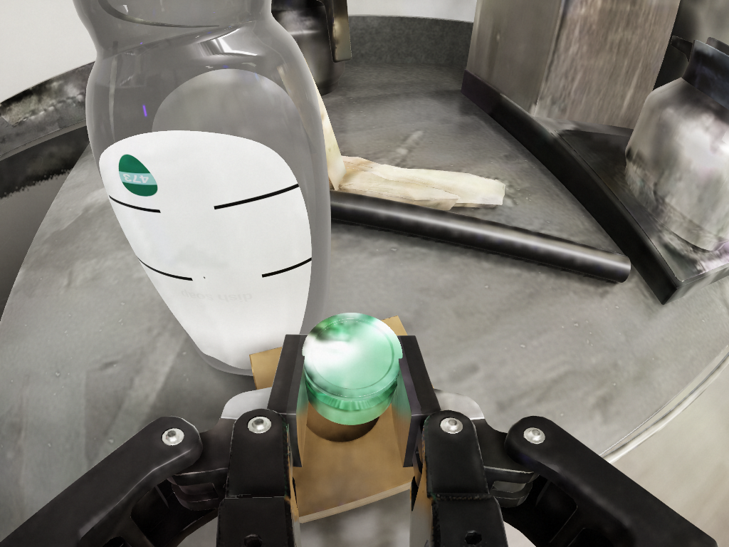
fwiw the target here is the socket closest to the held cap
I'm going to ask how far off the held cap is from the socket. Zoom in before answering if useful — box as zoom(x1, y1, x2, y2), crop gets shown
zoom(250, 280, 460, 490)
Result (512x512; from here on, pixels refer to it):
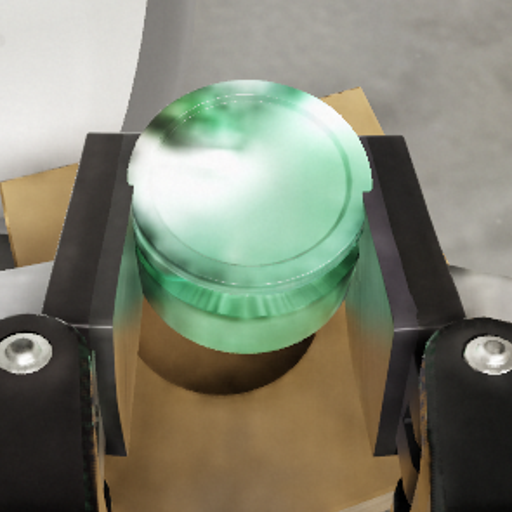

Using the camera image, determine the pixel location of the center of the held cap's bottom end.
(244, 251)

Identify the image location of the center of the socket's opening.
(220, 299)

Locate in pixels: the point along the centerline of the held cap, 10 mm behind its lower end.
(246, 216)

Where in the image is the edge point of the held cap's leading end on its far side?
(241, 159)

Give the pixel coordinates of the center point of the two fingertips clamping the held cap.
(244, 195)

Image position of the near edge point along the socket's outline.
(222, 395)

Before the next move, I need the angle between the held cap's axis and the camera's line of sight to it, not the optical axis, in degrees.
27

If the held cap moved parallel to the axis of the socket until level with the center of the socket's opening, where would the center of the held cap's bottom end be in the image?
(244, 313)

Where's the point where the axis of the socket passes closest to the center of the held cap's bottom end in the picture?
(216, 235)

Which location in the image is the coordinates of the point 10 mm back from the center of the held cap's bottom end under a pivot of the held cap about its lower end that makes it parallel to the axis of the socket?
(244, 219)

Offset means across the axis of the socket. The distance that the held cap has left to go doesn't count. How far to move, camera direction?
2.6 mm away from the camera.

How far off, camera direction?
2.6 mm too close to the camera.

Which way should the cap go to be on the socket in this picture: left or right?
left

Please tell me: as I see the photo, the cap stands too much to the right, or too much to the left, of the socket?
Too much to the right

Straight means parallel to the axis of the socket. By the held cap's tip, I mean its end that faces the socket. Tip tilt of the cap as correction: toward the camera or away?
As correction, the tip should be tilted 3° away from the camera.
